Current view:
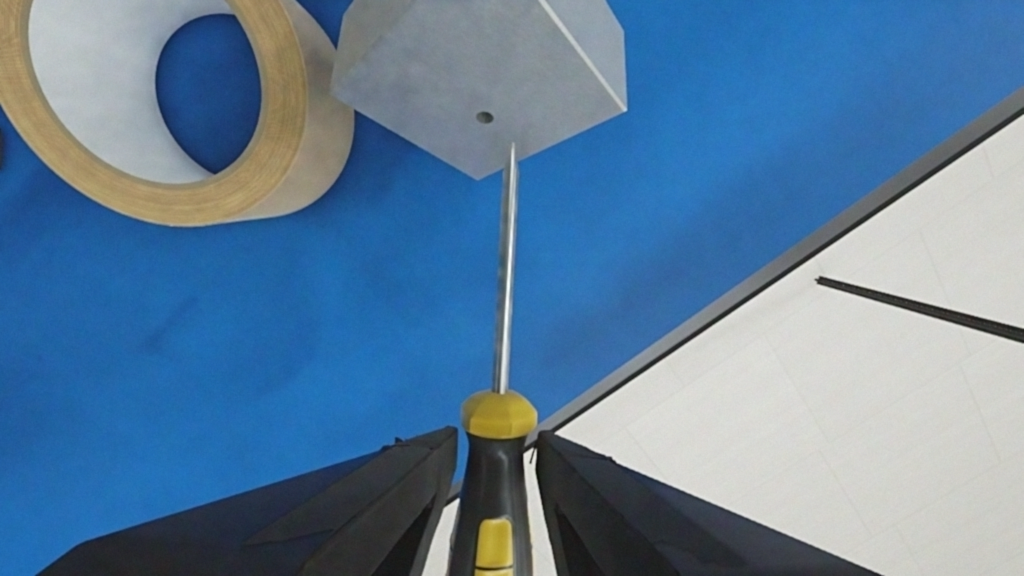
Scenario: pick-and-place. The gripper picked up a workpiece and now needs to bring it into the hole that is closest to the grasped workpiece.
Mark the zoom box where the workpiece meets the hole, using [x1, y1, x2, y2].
[430, 70, 600, 240]
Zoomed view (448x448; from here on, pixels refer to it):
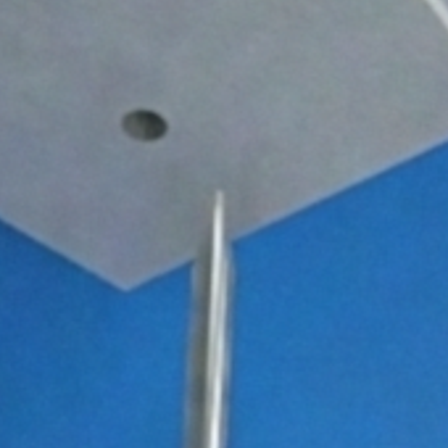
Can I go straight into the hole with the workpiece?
Not yet. Tilt the workpiece's back end 12° towards the camera, pivoting on its leading end. Move the workpiece 9 mm left and 2 mm away from the camera. Then slide it straight in.
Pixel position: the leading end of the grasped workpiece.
(217, 193)
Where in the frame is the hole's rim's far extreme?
(144, 142)
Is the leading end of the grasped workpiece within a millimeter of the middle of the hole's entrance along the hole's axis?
no
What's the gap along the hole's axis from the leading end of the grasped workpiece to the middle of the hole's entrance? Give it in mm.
10 mm
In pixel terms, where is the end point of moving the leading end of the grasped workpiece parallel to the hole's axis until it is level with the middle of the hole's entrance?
(220, 117)
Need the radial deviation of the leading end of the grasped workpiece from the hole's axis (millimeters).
9
